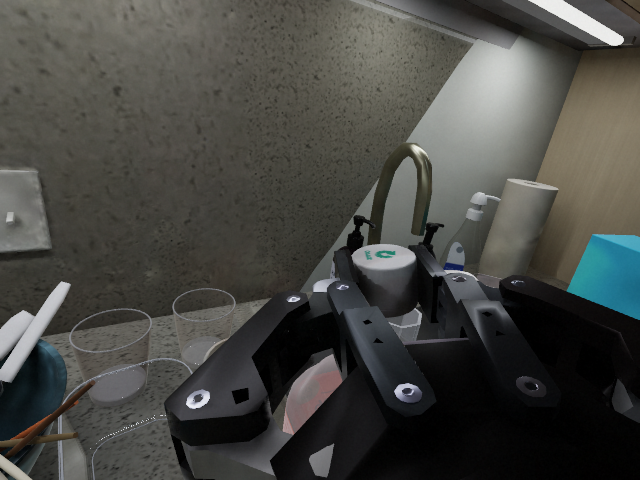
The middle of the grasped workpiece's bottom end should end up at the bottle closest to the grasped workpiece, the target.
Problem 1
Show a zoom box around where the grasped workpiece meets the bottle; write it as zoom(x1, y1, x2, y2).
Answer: zoom(290, 210, 450, 370)
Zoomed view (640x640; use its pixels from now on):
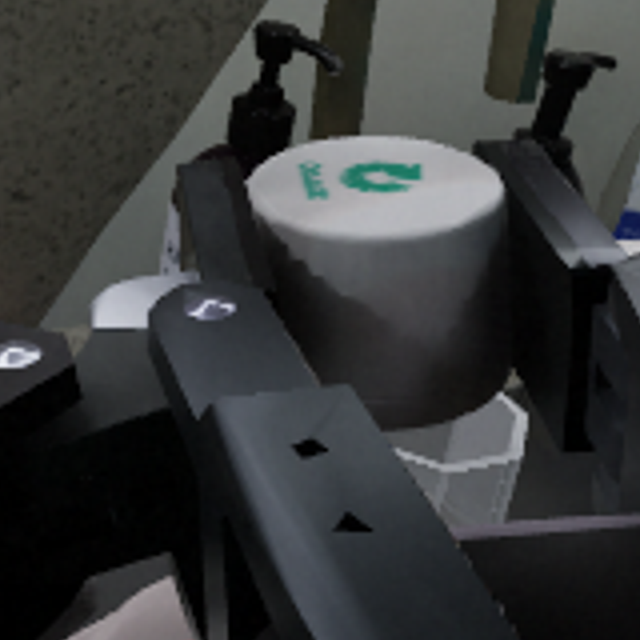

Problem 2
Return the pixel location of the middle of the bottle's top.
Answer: (422, 406)

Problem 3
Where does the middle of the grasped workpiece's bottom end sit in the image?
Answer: (372, 356)

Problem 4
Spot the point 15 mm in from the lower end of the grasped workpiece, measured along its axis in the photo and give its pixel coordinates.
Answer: (373, 245)

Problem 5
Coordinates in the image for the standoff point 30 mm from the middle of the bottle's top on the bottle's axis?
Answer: (477, 188)

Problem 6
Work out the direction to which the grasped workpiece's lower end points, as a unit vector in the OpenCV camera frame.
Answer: [0.06, 0.93, 0.36]

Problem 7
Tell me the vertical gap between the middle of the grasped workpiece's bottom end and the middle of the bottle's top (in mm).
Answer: 6.7

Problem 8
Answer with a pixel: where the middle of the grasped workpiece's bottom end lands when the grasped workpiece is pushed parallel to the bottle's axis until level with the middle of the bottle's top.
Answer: (362, 402)

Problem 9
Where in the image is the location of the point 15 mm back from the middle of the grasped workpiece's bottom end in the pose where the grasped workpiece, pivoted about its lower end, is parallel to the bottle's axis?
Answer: (398, 246)

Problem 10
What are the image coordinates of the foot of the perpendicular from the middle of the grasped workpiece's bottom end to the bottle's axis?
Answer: (434, 359)

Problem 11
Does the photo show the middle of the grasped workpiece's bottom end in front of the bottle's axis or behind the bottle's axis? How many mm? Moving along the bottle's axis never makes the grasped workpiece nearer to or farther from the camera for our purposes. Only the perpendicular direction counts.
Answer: 3.1 mm in front

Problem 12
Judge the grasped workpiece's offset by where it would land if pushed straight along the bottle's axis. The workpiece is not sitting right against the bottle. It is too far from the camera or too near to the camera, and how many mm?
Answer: Too near to the camera, by 3.1 mm.

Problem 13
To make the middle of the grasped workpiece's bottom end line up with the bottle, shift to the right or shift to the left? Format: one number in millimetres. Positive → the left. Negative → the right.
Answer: -7.2

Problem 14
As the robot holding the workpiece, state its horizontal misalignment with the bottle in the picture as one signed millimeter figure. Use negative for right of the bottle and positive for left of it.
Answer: +7.2 mm
